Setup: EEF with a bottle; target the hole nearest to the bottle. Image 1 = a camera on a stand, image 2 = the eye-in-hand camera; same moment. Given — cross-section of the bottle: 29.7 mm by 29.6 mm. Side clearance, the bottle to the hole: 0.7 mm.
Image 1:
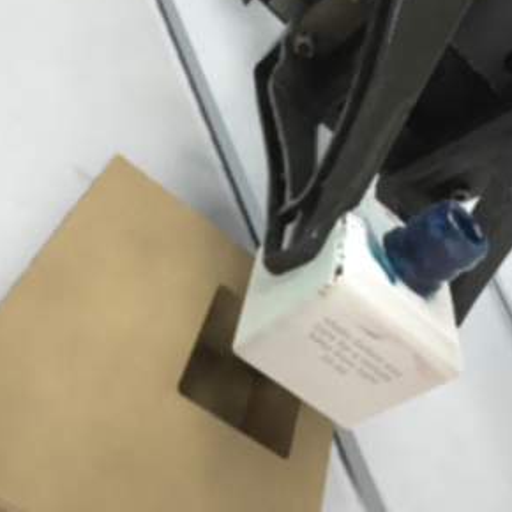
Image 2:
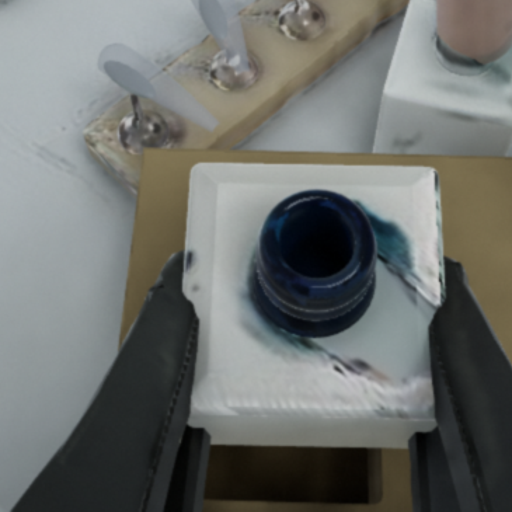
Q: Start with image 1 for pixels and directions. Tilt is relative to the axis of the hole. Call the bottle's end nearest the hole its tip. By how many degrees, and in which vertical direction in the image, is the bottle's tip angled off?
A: 4° down
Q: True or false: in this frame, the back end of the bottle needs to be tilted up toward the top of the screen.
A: False
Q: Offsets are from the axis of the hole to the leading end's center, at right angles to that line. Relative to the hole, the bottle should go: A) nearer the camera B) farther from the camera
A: B
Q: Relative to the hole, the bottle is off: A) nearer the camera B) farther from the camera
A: A
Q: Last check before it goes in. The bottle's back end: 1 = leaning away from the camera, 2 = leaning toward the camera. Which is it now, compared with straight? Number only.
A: 1
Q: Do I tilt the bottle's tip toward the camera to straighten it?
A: No.
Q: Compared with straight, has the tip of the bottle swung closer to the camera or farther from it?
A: closer
